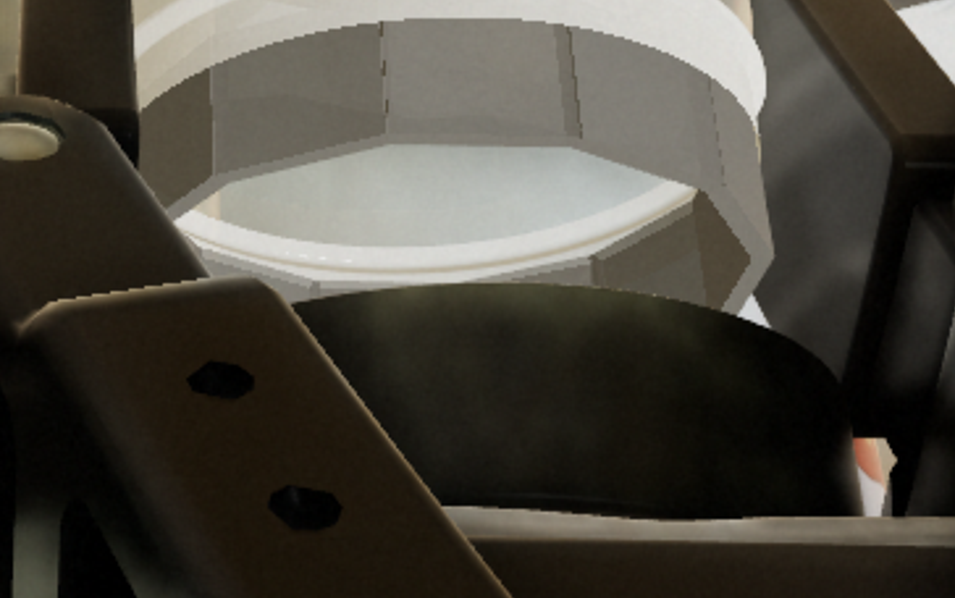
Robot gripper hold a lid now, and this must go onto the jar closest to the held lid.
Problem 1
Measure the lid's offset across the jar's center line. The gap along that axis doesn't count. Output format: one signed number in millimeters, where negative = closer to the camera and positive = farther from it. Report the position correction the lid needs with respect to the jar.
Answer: -1.8
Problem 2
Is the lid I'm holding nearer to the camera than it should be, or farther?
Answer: It's farther than it should be.
